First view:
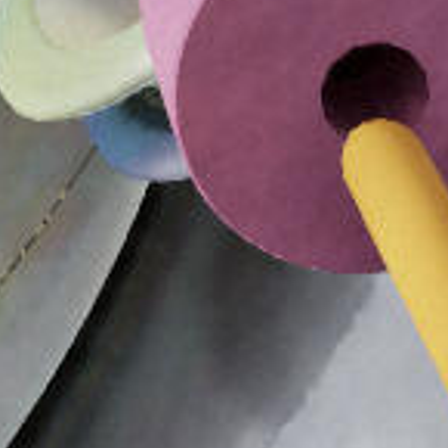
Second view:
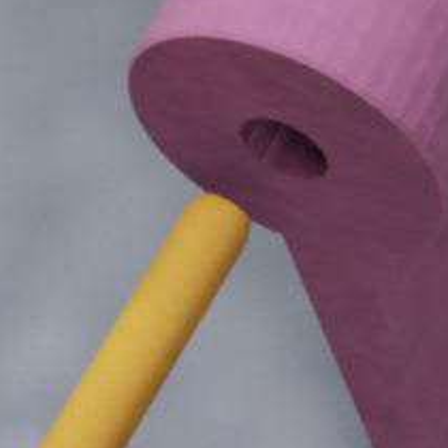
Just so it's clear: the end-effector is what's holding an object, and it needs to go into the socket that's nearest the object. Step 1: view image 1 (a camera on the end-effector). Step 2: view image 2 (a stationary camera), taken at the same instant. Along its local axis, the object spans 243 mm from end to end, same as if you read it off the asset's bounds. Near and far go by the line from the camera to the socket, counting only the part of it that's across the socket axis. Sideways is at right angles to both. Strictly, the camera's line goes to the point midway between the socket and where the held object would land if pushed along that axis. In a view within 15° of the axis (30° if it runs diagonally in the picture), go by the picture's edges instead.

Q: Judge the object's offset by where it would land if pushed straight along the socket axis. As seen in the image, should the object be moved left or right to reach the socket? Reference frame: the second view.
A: Right
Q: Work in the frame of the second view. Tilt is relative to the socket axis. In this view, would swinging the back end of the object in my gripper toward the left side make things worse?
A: Yes
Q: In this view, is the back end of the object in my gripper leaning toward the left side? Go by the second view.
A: Yes
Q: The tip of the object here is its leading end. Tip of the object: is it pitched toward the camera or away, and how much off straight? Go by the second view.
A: Toward, 9°
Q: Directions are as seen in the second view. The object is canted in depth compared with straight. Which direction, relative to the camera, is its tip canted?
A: Toward the camera
